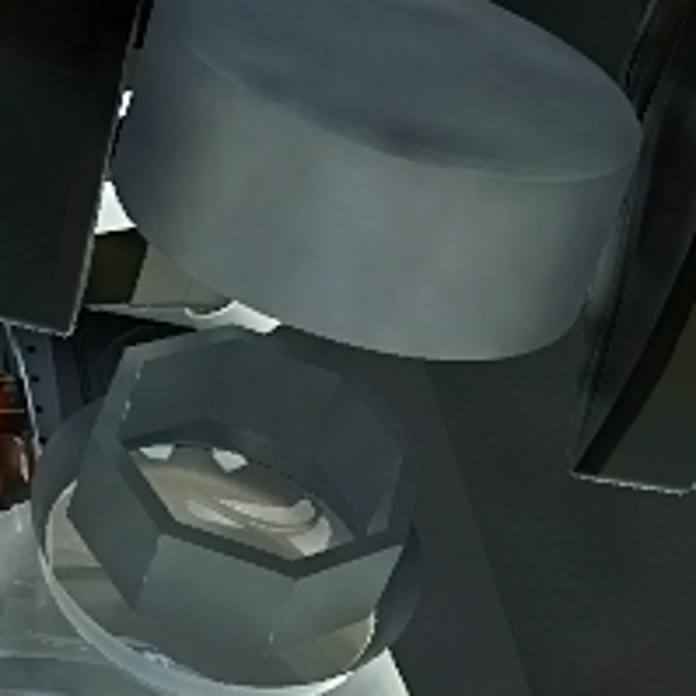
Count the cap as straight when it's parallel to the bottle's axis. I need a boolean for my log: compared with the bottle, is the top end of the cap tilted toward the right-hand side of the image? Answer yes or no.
no

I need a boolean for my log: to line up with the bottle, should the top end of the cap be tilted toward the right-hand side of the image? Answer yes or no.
yes

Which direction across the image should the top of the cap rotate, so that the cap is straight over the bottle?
Right

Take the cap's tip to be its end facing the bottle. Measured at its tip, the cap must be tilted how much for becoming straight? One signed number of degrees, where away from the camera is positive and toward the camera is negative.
+11.4°

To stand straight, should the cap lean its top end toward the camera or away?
toward

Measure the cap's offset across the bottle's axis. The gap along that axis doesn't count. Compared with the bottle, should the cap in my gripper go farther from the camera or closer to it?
It should go farther from the camera.

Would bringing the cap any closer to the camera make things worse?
Yes

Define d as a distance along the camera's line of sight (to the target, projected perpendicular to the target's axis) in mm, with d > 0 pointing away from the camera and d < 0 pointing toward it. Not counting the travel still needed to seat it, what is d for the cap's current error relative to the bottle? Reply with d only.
-2.0
